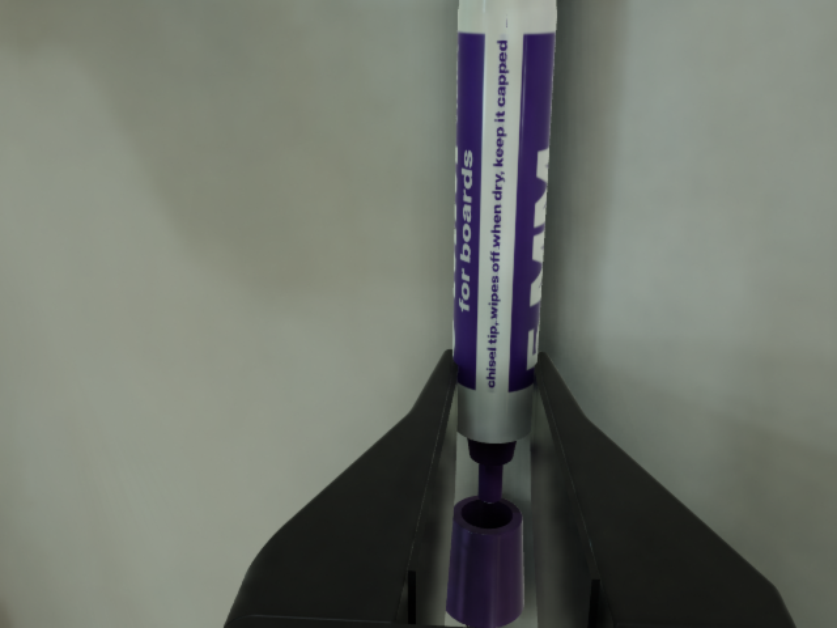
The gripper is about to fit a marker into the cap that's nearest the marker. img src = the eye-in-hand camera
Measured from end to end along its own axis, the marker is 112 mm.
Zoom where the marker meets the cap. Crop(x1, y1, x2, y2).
crop(390, 330, 620, 560)
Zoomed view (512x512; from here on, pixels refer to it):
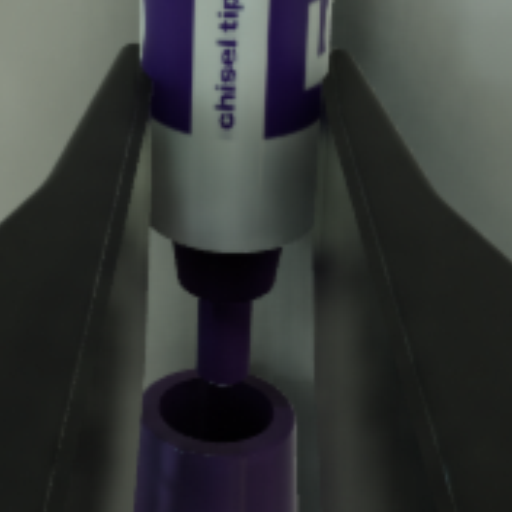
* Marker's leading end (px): (222, 387)
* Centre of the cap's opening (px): (216, 408)
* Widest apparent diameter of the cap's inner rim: 115 px
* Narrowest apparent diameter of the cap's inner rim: 65 px
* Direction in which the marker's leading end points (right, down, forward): [0.00, 0.93, 0.37]
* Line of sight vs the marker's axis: 55.6°
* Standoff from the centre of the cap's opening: 0.0046 m
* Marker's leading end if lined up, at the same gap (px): (218, 368)
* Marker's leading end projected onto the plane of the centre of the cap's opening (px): (220, 428)
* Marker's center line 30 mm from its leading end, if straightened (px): (235, 96)
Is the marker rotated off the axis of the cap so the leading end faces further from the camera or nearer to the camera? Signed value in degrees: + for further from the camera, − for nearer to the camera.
+1.6
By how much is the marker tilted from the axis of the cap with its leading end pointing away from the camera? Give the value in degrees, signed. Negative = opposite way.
+1.6
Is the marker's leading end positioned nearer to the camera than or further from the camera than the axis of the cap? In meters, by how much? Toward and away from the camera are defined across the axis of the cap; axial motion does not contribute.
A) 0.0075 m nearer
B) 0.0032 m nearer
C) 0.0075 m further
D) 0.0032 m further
B
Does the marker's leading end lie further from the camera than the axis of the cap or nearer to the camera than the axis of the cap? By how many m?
Nearer, 0.0032 m
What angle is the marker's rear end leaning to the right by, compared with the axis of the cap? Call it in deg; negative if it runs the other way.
-0.6
